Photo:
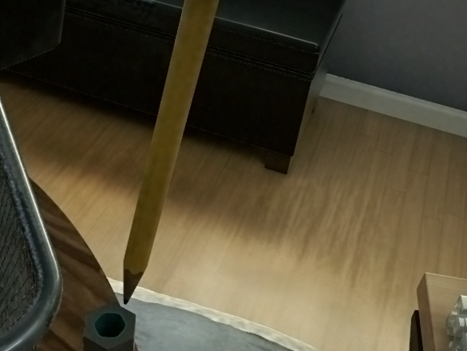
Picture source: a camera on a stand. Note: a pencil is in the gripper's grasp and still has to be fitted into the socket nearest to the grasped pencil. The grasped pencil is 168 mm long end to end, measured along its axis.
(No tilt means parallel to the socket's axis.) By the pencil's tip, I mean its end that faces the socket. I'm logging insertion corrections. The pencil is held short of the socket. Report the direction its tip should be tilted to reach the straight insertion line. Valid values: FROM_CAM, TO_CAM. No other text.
FROM_CAM
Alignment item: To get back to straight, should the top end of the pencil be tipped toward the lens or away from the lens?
The top end should be tipped 5.3° toward the lens.
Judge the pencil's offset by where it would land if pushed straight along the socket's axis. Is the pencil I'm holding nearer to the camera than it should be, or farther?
It's farther than it should be.
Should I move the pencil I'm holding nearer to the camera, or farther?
I should move it nearer.
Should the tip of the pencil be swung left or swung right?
It should be swung right.
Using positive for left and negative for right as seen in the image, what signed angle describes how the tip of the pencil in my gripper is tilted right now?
8.7°
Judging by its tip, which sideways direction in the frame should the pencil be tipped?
Right
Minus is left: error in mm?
5 mm
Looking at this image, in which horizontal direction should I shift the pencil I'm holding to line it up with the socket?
To the left.
